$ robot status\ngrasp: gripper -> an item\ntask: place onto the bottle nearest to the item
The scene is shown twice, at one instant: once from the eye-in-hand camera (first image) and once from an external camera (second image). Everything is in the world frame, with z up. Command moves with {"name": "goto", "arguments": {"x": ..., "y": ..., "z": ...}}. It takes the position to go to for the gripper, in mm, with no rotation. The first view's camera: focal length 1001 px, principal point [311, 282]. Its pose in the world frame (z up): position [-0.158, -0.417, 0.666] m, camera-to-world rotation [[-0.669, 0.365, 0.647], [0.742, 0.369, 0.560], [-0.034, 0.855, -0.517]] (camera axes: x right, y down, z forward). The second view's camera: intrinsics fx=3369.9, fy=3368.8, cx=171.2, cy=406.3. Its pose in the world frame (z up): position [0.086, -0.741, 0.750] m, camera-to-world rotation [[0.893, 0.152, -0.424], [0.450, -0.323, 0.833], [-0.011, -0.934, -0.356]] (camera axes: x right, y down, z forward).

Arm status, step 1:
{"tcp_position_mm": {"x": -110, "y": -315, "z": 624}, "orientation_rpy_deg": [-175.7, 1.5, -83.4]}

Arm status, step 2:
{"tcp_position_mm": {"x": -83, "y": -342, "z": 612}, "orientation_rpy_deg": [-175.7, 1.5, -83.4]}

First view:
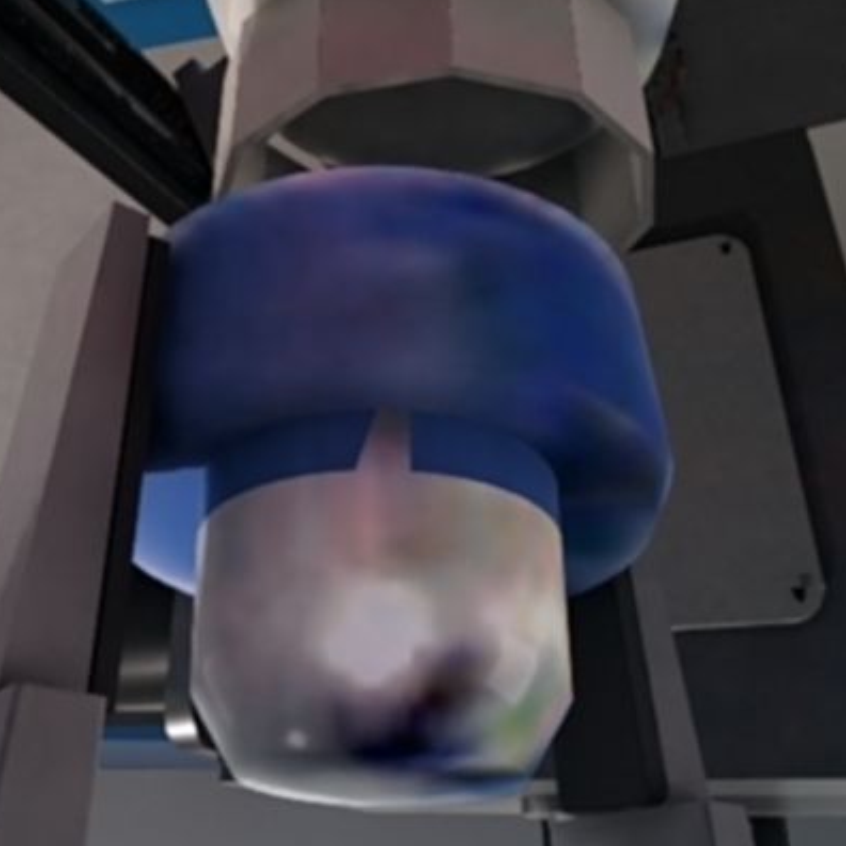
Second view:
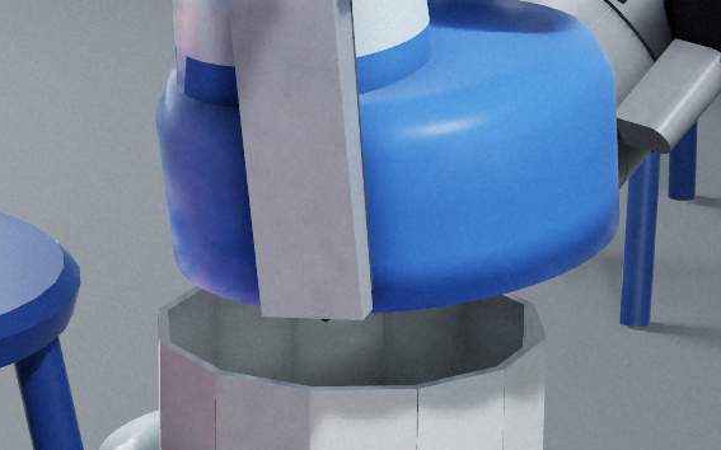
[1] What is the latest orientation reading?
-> [-175.7, 1.5, -83.4]
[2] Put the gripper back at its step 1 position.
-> {"name": "goto", "arguments": {"x": -110, "y": -315, "z": 624}}
